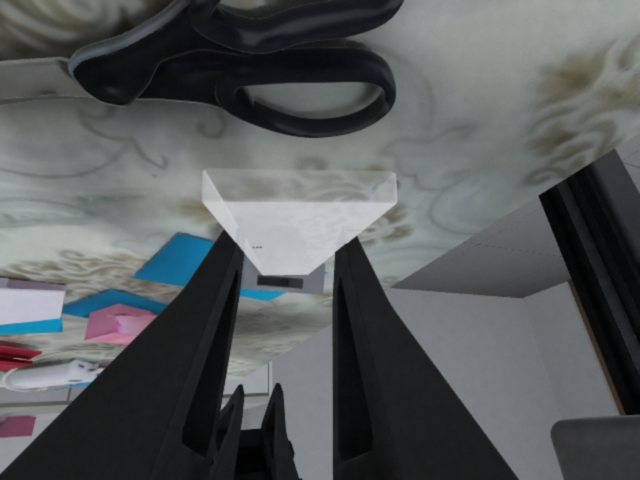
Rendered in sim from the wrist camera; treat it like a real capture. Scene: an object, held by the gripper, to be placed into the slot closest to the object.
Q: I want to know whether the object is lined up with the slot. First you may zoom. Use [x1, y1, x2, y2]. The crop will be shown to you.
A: [190, 180, 380, 370]
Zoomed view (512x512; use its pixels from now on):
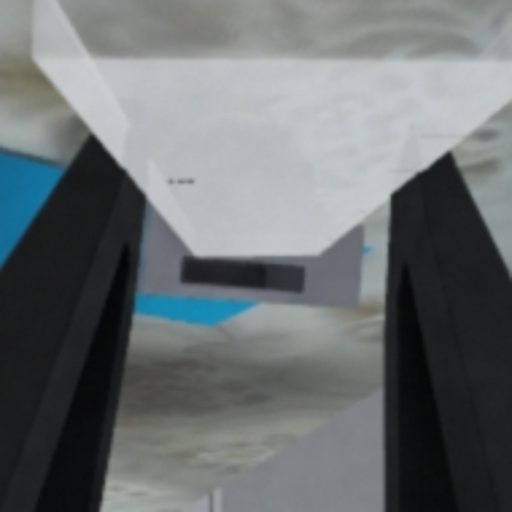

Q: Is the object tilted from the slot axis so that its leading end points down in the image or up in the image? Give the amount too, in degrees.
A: down, 3 degrees

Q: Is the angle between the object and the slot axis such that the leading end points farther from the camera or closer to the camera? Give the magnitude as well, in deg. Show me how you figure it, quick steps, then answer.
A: Leading end at [257, 245]
50 mm back along its center line: [260, 228]
If it were straight, that would be at [330, 245]
The difference has a component of 66.6 px closer to the camera
At about 4.83 px/mm, that's 66.6 / 4.83 = 13.8 mm
Its tail end leans asin(13.8 / 50) = 16° that way, so its leading end points farther from the camera
=> farther, 16 degrees

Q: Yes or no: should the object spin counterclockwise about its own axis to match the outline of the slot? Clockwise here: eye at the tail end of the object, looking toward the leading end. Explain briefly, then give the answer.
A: Across its leading end, its midline runs from [195, 246] to [319, 244]
Matched to the slot, that would run from [195, 241] to [318, 250]
So it's rolled about 5° counterclockwise
=> no

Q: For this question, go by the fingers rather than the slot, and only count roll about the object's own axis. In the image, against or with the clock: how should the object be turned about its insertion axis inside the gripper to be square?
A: with the clock

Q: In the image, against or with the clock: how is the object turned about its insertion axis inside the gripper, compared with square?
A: against the clock

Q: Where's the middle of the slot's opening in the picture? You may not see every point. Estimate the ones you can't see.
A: [244, 274]

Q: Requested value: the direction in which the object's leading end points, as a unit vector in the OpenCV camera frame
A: [-0.10, 0.15, 0.98]

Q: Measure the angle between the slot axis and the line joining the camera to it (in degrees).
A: 16 degrees

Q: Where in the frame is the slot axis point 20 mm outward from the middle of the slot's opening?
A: [268, 277]

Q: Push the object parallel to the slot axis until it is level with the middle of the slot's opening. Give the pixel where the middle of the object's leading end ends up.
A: [251, 245]
